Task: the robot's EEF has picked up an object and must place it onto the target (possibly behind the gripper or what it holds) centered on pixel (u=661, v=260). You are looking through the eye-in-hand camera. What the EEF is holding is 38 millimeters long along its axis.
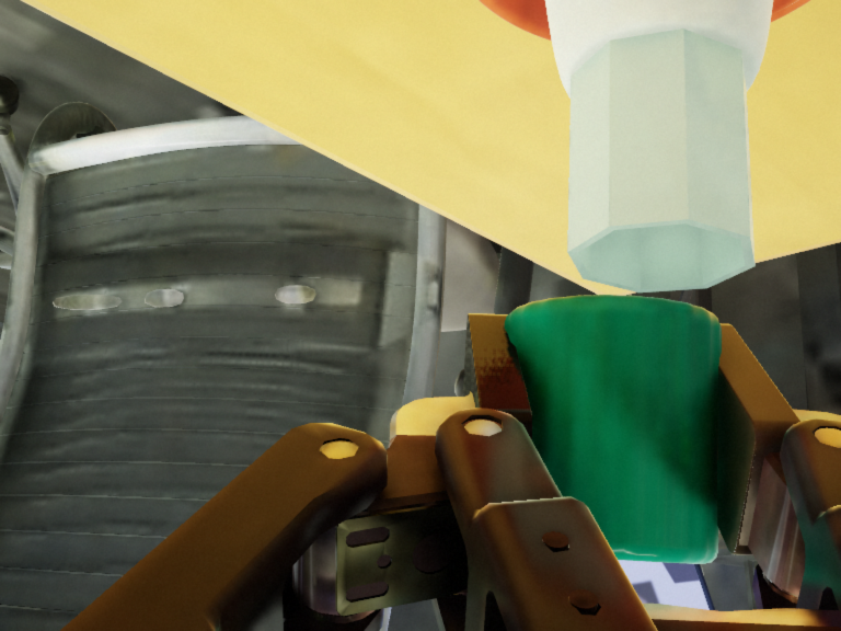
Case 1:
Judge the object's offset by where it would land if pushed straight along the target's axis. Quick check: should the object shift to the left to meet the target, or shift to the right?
It should shift to the right.
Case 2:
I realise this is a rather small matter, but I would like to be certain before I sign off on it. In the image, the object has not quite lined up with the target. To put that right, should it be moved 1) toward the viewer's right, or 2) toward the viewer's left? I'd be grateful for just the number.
1
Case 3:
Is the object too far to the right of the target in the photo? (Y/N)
N
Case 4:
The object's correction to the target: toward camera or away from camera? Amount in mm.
Toward camera, 8.9 mm.
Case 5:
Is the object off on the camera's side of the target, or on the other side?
the other side
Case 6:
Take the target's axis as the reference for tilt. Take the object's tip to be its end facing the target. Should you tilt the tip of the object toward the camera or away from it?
away
